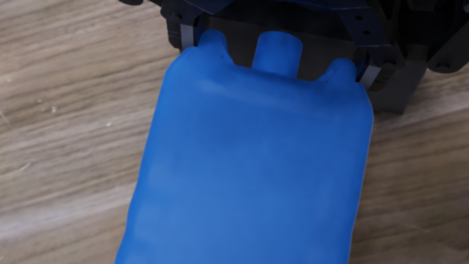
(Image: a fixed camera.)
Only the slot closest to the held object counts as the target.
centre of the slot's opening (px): [291, 16]
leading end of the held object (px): [281, 40]
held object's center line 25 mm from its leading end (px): [268, 94]
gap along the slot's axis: 15.1 mm
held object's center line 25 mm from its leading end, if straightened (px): [269, 92]
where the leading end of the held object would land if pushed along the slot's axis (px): [287, 10]

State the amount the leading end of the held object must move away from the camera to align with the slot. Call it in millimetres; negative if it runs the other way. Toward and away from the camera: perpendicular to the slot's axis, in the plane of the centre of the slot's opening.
+4.8

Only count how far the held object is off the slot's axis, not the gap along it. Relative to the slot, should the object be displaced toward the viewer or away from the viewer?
Away from the viewer

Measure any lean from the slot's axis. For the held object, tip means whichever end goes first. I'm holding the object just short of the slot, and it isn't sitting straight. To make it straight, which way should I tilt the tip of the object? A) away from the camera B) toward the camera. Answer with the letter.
A

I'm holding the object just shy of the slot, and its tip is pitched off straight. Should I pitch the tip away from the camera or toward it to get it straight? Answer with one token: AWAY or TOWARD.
AWAY

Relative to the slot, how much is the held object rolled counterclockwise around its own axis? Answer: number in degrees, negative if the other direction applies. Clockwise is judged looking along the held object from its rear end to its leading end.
-5.3

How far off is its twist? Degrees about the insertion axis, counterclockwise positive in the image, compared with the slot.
-5.3
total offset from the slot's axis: 5.2 mm
